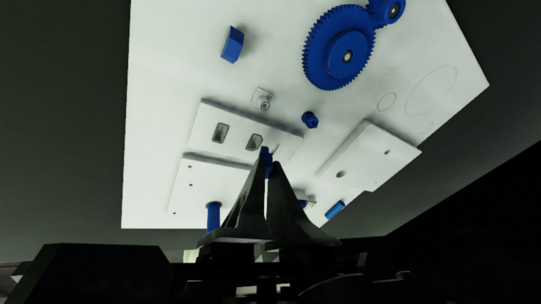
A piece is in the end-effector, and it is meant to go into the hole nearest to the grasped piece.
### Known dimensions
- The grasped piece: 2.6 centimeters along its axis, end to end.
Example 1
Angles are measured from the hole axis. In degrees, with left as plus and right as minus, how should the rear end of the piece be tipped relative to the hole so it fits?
-12°

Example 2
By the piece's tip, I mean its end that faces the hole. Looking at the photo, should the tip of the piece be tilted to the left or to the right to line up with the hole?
To the left.

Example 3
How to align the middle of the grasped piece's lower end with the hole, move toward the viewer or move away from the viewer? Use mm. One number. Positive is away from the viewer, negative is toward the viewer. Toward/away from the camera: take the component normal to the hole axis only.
-3.2

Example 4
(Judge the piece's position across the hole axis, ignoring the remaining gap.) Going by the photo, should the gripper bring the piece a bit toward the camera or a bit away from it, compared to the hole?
A bit toward the camera, 3.2 mm.

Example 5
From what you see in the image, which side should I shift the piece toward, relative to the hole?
The left

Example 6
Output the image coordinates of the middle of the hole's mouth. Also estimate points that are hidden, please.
(254, 142)

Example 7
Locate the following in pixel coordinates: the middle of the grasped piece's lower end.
(263, 151)

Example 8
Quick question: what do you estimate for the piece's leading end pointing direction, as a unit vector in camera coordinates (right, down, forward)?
[-0.05, -0.78, 0.62]

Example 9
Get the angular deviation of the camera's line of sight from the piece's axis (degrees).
51°

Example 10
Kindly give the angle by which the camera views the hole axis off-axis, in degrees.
38°

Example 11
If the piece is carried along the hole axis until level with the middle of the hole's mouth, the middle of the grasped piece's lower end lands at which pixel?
(261, 143)
